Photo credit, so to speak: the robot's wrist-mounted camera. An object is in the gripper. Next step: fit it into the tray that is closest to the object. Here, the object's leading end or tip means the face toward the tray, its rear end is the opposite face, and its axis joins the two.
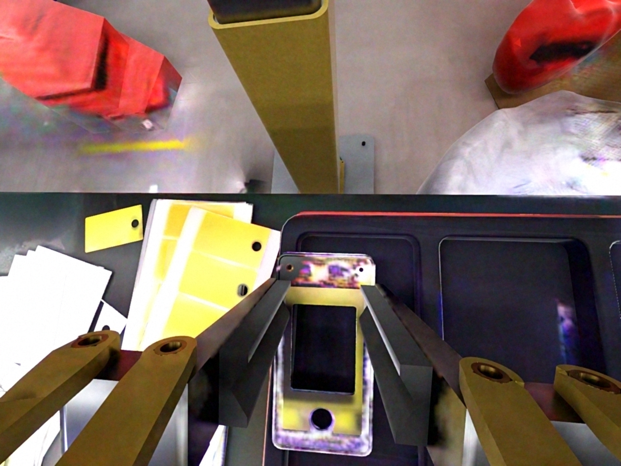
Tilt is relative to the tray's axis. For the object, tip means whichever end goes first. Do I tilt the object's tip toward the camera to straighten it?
No.
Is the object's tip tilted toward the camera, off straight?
Yes.
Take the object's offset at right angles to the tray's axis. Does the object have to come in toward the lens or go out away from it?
out
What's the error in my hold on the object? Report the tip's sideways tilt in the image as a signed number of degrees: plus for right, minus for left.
-5°
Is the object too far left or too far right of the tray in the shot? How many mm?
Left, 17.4 mm
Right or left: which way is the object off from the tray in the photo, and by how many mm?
Left, 17.4 mm
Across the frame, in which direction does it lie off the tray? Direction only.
left
